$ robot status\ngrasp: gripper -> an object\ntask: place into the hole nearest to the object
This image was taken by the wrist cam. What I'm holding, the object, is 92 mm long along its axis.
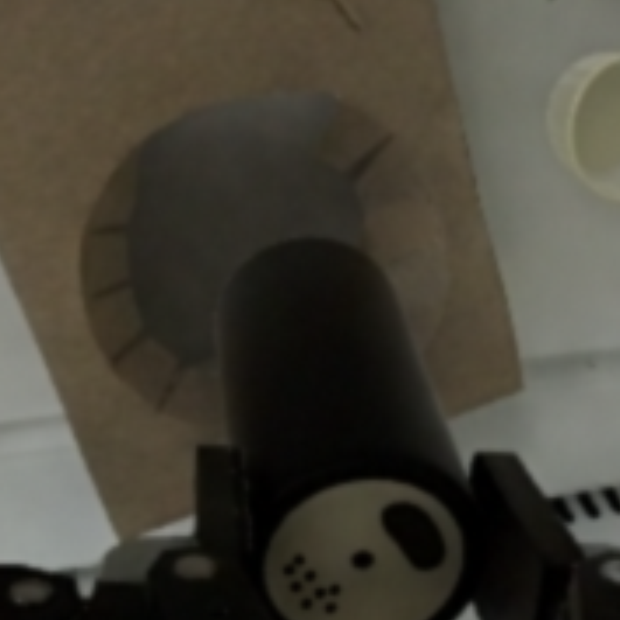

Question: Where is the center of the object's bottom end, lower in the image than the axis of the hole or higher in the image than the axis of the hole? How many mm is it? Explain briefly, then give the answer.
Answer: Leading end at (307, 322), hole at (271, 269)
Gap along the axis ≈ 5.9 mm
Pushed straight in, it lands at (300, 313)
Its miss has a component of 45.8 px down in the image
Scale that way ≈ 4.3 px/mm
Offset = 45.8 / 4.3 = 10.7 mm
=> 10.7 mm lower

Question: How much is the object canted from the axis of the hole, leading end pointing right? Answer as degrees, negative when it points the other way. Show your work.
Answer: Leading end at (307, 322)
50 mm back along its center line: (333, 432)
If it were straight, that would be at (384, 418)
The difference has a component of 48.2 px left
At about 5.3 px/mm, that's 48.2 / 5.3 = 9.1 mm
Its tail end leans asin(9.1 / 50) = 10° that way, so its leading end points right
=> 10

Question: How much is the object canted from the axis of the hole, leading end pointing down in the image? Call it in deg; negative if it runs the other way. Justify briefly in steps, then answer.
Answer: Leading end at (307, 322)
50 mm back along its center line: (333, 432)
If it were straight, that would be at (384, 418)
The difference has a component of 12.5 px down in the image
At about 5.1 px/mm, that's 12.5 / 5.1 = 2.5 mm
Its tail end leans asin(2.5 / 50) = 3° that way, so its leading end points up in the image
=> -3

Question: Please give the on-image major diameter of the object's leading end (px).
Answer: 186

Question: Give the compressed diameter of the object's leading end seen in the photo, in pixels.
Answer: 170

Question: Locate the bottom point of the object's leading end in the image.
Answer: (302, 405)

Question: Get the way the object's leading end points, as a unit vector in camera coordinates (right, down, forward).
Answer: [0.02, -0.51, 0.86]

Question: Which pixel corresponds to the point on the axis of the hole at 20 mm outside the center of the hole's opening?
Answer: (296, 298)

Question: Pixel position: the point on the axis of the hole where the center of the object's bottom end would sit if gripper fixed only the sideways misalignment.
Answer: (278, 277)
